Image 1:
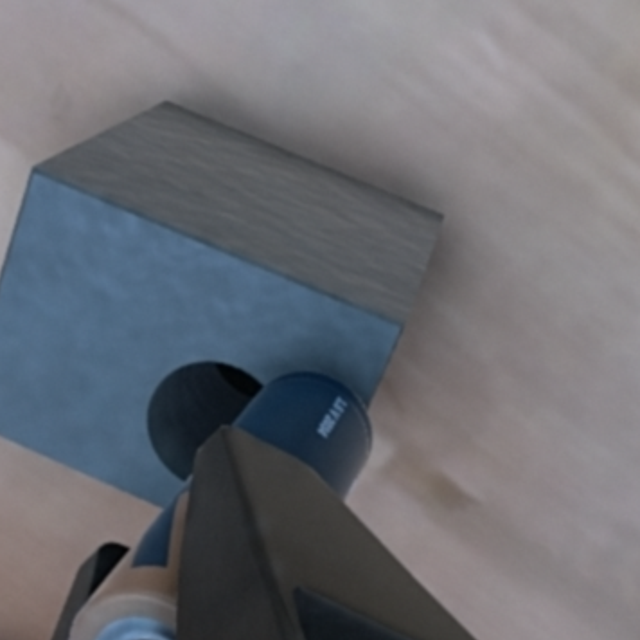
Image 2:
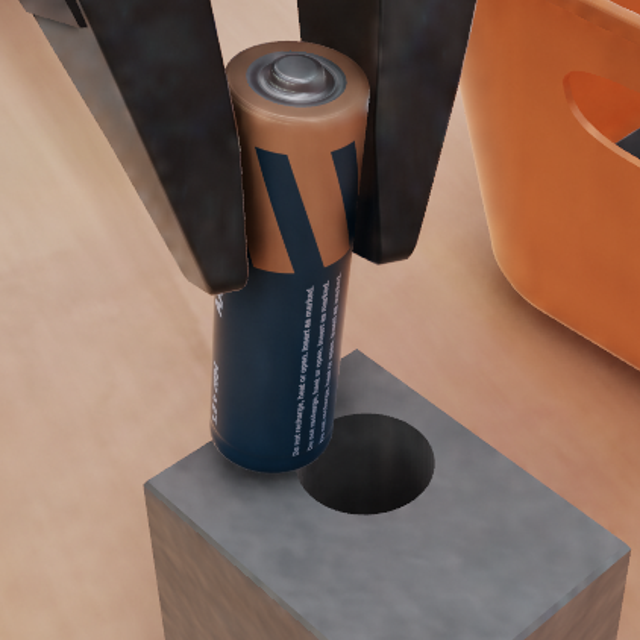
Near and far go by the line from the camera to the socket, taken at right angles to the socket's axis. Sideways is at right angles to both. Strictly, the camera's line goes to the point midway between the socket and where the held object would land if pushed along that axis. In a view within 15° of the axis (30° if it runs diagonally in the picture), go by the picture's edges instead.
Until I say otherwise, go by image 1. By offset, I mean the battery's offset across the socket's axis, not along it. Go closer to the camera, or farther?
Farther.

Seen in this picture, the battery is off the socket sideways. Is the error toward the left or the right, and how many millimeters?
Toward the right, 10 mm

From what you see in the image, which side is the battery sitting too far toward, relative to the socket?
The right

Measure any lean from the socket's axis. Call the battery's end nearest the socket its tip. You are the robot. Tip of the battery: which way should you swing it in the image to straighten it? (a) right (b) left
b

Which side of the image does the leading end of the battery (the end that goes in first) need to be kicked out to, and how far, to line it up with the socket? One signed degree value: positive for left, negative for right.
4°

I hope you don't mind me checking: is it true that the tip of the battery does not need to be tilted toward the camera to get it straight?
Yes
